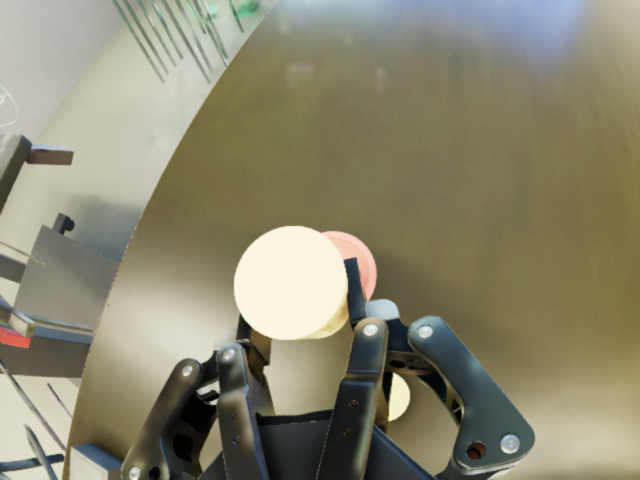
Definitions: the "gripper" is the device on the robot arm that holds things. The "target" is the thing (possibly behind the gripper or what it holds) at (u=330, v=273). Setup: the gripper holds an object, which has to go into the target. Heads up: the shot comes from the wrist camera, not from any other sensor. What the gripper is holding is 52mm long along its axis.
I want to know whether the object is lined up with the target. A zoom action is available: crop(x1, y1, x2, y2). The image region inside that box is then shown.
crop(160, 170, 430, 440)
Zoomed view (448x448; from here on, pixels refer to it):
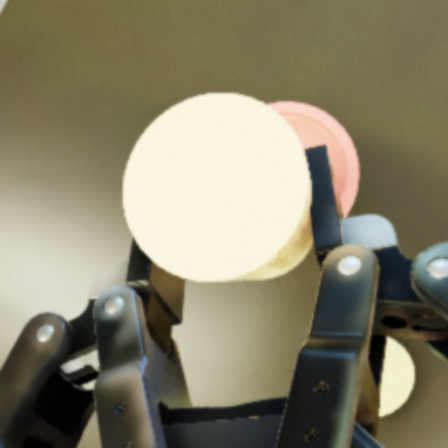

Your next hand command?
Tilt the object's upper end 4.6° right, pivoting on its bottom. Move the object 6 mm right and 21 mm up in the image. Then slide it straight in.

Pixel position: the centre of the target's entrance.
(283, 171)

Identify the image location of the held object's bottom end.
(260, 221)

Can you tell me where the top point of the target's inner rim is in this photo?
(283, 111)

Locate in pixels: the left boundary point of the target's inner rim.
(221, 173)

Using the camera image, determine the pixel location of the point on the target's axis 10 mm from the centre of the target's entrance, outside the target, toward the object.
(280, 164)

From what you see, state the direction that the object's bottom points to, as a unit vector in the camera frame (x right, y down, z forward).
[0.21, 0.35, 0.91]

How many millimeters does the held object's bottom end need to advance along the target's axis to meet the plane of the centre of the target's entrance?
Unclear from nearly end-on: roughly 14 to 35 mm. A side view would settle it.

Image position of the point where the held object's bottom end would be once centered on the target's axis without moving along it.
(278, 159)

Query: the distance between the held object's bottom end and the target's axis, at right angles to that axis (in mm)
22 mm
